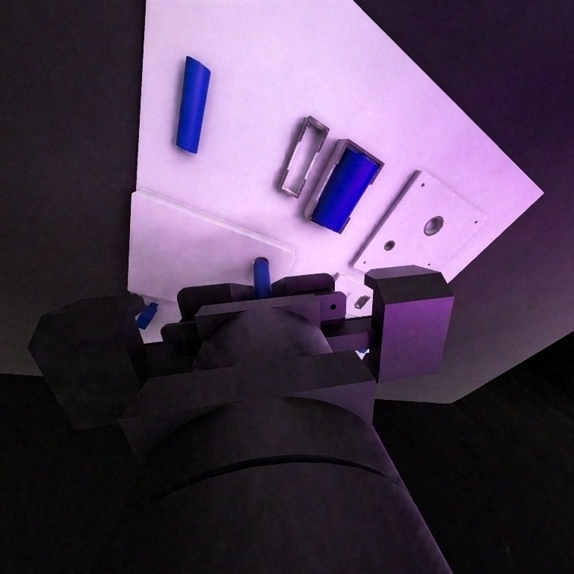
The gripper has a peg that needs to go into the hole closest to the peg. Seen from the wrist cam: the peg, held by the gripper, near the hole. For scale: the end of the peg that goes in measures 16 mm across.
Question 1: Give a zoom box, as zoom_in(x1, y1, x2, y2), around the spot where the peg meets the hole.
zoom_in(200, 220, 300, 320)
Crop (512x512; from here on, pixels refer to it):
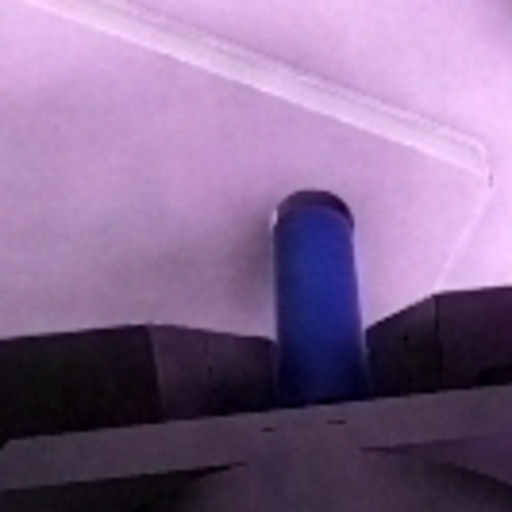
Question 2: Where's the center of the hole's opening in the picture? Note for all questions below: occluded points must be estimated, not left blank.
(312, 226)
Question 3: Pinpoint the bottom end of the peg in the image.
(312, 234)
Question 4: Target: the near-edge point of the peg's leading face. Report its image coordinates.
(310, 203)
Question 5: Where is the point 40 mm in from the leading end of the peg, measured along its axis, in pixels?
(323, 387)
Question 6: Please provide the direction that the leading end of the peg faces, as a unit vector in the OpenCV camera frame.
[-0.14, -0.74, 0.66]
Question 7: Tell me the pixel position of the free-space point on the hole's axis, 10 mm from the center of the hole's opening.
(313, 250)
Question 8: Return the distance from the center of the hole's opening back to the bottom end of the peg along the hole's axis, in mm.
8 mm
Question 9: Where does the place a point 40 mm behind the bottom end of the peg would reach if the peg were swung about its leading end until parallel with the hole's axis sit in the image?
(317, 352)
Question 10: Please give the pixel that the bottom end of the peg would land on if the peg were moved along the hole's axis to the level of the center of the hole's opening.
(311, 215)
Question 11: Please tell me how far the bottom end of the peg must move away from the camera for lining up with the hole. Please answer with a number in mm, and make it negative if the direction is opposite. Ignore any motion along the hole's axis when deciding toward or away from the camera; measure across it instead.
+3
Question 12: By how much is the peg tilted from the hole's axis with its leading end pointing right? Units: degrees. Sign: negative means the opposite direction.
-1
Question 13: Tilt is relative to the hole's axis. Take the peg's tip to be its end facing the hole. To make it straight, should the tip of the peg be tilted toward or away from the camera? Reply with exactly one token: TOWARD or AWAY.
AWAY
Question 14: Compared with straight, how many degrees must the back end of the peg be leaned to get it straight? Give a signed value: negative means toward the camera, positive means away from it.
-12°
